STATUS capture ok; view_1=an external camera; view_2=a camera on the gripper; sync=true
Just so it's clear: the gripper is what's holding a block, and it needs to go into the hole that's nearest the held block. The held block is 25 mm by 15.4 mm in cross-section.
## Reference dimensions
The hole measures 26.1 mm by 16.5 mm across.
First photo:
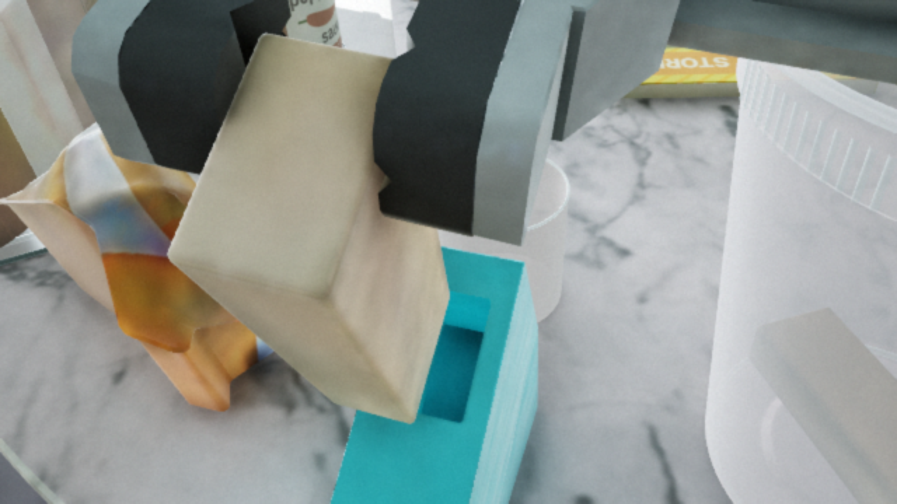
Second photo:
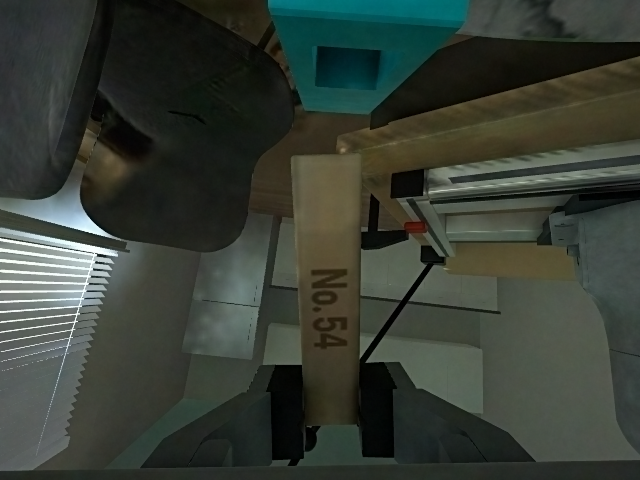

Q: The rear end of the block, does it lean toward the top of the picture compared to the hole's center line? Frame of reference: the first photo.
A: Yes
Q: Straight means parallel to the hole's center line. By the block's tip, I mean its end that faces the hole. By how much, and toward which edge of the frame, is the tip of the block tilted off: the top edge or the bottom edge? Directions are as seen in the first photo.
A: 1.8° toward the bottom edge
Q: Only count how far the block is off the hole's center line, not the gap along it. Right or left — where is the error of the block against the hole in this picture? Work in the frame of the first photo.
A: Left
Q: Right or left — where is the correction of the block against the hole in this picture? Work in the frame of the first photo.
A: Right
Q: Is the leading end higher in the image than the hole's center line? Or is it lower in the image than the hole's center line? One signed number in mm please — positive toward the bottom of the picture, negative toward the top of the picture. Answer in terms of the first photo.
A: +3
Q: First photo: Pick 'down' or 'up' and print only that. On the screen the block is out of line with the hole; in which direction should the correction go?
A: up
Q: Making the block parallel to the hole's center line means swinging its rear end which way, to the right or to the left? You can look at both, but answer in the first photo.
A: Left
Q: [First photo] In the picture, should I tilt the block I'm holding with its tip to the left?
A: No
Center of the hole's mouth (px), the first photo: [438, 351]
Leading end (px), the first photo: [392, 347]
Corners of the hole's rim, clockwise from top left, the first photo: [416, 284], [492, 299], [462, 423], [384, 404]
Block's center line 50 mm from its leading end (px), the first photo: [340, 247]
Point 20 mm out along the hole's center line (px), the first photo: [420, 328]
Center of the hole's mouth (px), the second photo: [350, 73]
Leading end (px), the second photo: [324, 157]
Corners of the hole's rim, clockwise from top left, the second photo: [311, 45], [406, 52], [375, 90], [315, 86]
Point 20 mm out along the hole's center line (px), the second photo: [343, 167]
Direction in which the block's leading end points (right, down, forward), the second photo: [-0.03, -0.97, -0.25]
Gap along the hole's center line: 18 mm
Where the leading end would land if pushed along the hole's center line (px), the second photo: [329, 77]
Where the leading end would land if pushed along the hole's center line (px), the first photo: [412, 366]
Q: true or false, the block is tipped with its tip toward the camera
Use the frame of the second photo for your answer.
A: false
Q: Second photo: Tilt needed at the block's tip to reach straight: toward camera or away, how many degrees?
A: Toward, 2.9°
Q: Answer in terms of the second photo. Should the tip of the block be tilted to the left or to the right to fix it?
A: The tip should be tilted to the right.
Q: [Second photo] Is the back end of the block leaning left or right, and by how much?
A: Right, 5.2°
